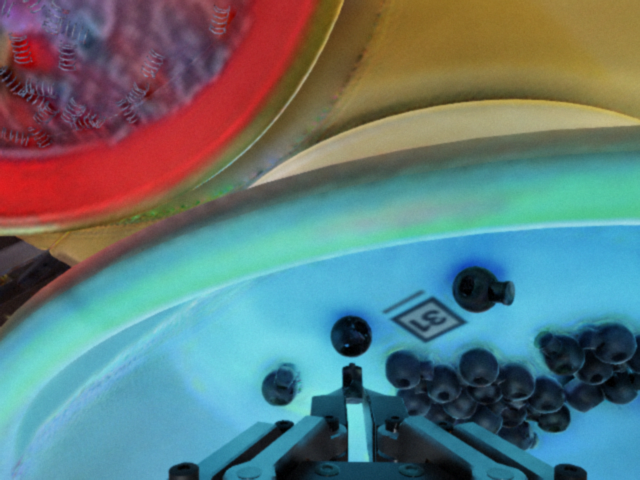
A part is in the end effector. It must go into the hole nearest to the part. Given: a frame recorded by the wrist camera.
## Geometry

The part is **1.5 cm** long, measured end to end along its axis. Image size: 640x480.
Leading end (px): (351, 363)
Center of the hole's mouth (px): (351, 350)
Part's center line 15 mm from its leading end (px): (352, 400)
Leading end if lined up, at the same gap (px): (351, 365)
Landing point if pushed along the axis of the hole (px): (351, 347)
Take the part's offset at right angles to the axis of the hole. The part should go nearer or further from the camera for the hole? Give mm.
Further, 1.6 mm.
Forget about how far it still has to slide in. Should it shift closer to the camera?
No
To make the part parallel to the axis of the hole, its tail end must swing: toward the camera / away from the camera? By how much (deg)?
Toward, 12 degrees
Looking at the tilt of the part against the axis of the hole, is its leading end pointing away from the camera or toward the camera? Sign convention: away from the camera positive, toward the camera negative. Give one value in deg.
-12
